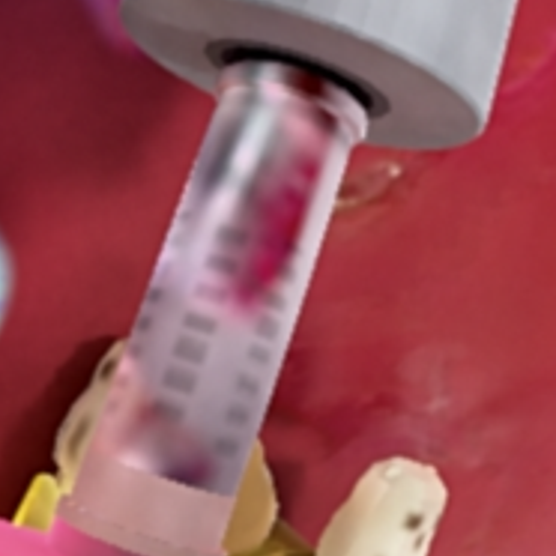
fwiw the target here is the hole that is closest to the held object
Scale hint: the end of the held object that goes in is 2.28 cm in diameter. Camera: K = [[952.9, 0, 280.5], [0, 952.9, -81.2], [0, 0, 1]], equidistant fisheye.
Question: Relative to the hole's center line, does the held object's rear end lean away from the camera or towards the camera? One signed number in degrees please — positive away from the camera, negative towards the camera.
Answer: -6
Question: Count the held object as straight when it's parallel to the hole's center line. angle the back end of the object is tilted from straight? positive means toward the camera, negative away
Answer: +6°
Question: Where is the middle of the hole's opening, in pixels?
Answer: [296, 81]
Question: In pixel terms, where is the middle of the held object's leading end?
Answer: [293, 95]
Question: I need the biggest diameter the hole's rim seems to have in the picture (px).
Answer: 161 px
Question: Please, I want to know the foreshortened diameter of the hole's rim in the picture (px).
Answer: 44 px
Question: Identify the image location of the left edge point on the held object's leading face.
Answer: [220, 70]
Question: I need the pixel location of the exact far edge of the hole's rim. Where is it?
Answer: [289, 101]
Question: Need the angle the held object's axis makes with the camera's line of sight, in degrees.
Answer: 69 deg
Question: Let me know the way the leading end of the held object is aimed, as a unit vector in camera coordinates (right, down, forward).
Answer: [0.30, -0.81, 0.51]
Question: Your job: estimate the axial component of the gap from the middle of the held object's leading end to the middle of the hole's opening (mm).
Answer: 2 mm
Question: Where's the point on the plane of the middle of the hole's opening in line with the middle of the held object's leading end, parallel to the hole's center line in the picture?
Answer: [298, 82]
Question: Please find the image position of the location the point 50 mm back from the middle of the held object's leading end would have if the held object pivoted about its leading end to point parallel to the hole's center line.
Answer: [181, 416]
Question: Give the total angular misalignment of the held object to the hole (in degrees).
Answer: 6 deg
